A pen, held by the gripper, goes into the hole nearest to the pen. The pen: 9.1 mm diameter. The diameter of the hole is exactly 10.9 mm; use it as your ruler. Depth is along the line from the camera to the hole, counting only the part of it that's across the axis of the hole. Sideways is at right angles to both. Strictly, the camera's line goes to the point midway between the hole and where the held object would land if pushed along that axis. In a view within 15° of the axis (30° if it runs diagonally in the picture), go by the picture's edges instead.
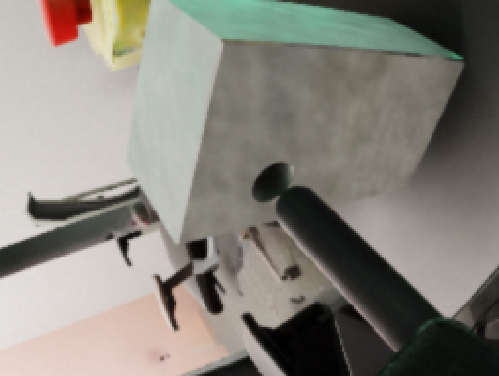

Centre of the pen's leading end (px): (289, 200)
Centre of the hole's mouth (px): (273, 182)
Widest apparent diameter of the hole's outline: 50 px
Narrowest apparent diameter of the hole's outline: 29 px
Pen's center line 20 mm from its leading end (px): (353, 266)
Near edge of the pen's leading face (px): (280, 190)
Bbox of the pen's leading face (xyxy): [271, 182, 307, 217]
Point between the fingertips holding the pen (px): (463, 375)
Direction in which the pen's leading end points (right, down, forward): [-0.50, -0.50, 0.71]
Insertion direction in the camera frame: [-0.53, -0.55, 0.65]
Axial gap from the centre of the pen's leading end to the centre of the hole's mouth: 9.5 mm
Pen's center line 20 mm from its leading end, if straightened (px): (355, 269)
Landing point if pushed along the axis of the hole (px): (263, 173)
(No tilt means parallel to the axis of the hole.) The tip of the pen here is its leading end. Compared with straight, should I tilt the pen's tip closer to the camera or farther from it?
Closer to the camera.
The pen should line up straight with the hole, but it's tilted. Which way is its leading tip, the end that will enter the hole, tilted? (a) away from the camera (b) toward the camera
a
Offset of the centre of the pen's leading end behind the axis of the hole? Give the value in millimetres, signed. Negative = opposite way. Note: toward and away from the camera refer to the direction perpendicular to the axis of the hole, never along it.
-4.8
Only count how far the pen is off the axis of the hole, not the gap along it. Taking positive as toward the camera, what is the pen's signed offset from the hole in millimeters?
+4.8 mm
